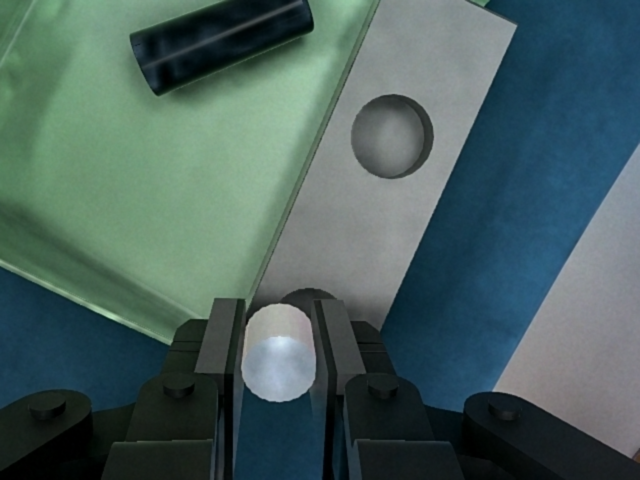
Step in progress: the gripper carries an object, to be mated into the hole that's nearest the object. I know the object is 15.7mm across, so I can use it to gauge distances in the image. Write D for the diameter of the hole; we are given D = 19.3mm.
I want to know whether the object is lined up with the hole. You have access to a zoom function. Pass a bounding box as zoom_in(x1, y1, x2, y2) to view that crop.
zoom_in(120, 190, 400, 470)
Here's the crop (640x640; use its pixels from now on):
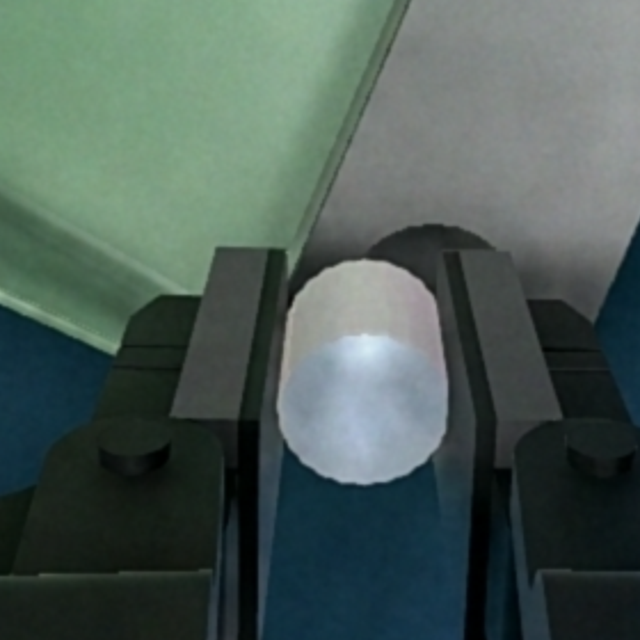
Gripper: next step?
Tilt the object's rear end 10° to the near side, pivoting on its leading end. Shift the object 7.0 mm right. Then push it straight in.
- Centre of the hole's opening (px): (431, 314)
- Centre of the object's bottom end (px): (364, 330)
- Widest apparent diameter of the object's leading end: 158 px
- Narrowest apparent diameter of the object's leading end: 142 px
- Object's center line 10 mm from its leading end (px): (364, 378)
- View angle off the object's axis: 26°
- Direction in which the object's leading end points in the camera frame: [-0.06, -0.31, 0.95]
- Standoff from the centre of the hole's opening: 5.6 mm
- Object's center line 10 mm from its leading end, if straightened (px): (365, 361)
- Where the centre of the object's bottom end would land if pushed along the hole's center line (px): (364, 315)
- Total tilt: 10°
